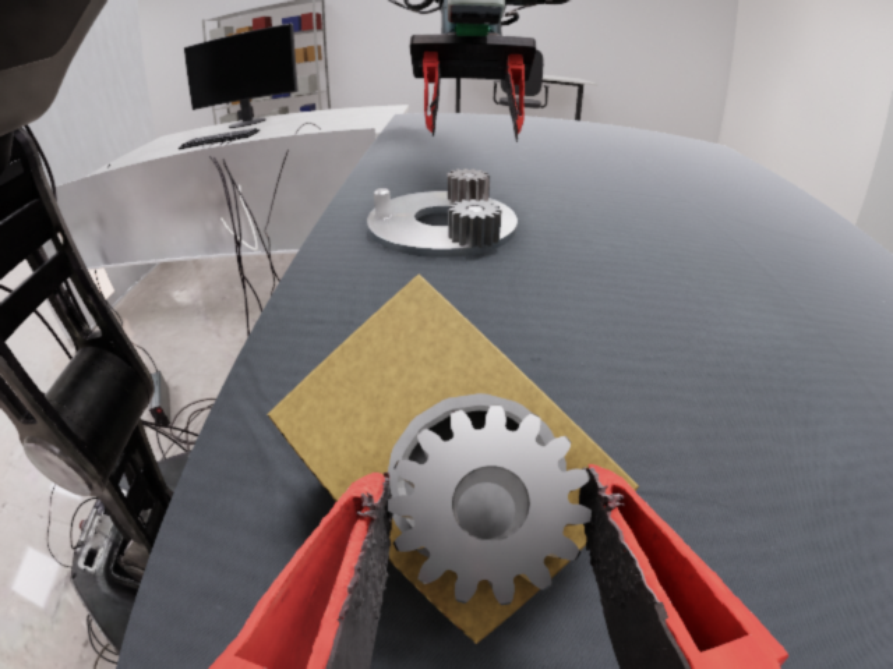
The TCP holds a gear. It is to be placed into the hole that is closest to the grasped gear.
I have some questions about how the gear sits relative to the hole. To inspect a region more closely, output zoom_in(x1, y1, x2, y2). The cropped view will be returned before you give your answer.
zoom_in(390, 339, 720, 669)
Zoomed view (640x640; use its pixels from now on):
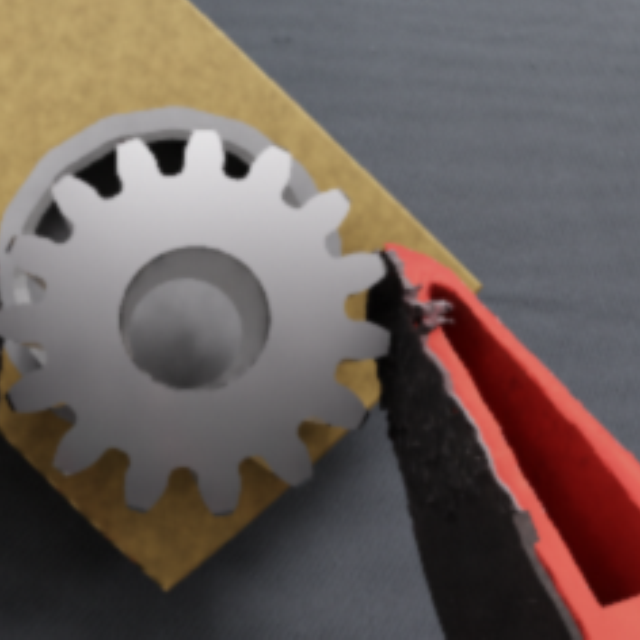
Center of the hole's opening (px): (167, 281)
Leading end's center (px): (185, 333)
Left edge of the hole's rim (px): (12, 279)
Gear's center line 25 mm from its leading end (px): (194, 319)
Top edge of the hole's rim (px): (166, 128)
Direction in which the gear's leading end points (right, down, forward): [0.05, 0.45, 0.89]

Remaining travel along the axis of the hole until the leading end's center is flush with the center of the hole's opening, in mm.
Can't tell exactly from nearly end-on: about 2 to 15 mm. A side view would settle it.
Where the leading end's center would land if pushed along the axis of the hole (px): (184, 327)

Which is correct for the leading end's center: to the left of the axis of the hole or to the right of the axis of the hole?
Right

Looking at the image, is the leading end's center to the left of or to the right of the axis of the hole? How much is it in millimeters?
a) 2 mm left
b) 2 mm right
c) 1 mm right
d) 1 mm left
b

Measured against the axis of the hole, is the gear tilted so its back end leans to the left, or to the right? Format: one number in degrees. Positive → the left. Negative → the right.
-1.2

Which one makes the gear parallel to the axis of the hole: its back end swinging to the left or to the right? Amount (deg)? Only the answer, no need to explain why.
Left, 1.2°

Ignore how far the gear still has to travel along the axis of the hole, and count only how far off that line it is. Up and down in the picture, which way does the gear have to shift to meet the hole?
Up

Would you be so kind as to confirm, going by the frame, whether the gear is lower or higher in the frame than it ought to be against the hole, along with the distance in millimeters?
Lower, 7 mm

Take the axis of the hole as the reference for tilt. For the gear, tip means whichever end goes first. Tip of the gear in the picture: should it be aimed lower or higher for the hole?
higher
